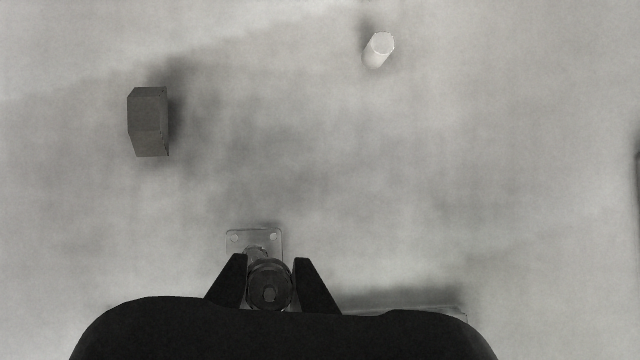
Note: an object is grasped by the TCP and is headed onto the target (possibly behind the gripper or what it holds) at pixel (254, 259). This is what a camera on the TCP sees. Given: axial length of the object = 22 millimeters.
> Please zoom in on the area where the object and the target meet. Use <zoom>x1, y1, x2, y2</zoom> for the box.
<zoom>210, 230, 330, 350</zoom>
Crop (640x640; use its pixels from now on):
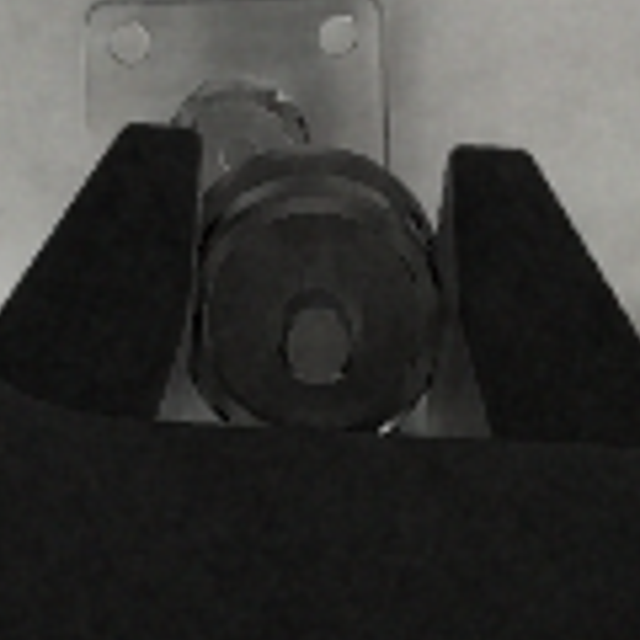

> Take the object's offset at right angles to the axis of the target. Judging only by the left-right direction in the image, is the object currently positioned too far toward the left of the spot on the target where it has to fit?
No

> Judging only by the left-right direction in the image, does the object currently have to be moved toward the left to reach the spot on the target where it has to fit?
Yes

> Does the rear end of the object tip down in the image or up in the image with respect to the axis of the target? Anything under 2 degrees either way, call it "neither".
down

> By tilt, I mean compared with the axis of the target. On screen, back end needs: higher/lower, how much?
Higher, 4°

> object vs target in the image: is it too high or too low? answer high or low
low

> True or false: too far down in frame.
True

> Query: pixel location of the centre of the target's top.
[237, 157]

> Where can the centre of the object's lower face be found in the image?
[306, 278]

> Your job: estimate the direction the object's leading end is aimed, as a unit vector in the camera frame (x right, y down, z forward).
[-0.10, 0.00, 0.99]

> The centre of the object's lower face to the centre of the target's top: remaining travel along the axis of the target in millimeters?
Unclear when looking along the axis: about 0 to 9 mm. A look from the side would settle it.

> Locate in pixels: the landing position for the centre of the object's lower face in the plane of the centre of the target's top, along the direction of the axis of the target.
[305, 269]
